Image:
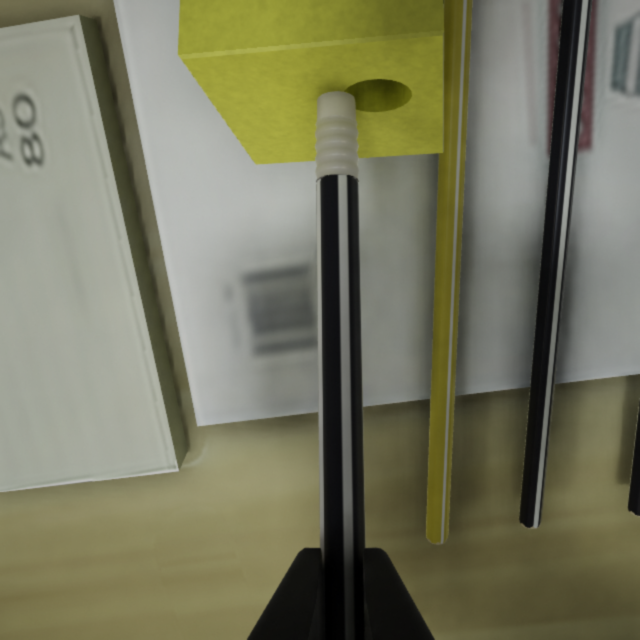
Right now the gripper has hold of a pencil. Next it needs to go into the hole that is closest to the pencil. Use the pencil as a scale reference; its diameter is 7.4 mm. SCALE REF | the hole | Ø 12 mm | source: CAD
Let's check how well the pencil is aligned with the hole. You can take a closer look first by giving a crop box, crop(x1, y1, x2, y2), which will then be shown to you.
crop(210, 20, 460, 270)
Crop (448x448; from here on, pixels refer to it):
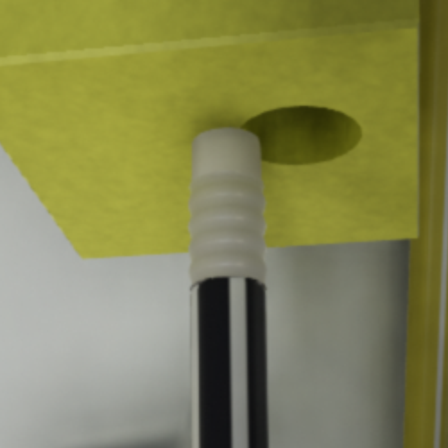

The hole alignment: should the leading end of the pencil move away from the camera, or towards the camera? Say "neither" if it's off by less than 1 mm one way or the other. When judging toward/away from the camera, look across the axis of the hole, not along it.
neither

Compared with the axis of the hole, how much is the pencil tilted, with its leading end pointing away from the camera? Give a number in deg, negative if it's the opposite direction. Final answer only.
0

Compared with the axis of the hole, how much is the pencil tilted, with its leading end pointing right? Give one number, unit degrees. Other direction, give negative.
-1

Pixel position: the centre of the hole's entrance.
(299, 136)

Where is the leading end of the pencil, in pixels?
(225, 138)

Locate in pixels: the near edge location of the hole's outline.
(300, 105)

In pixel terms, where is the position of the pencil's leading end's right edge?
(260, 136)

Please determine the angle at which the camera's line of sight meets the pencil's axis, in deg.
64

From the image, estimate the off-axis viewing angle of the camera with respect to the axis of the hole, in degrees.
63

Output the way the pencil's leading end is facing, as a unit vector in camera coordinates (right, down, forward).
[-0.01, -0.99, 0.15]

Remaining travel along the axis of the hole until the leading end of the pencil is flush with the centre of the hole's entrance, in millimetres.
0.3 mm

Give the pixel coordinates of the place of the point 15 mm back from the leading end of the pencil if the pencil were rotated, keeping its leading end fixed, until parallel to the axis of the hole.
(225, 287)

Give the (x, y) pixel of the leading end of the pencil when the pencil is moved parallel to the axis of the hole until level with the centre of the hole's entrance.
(225, 135)
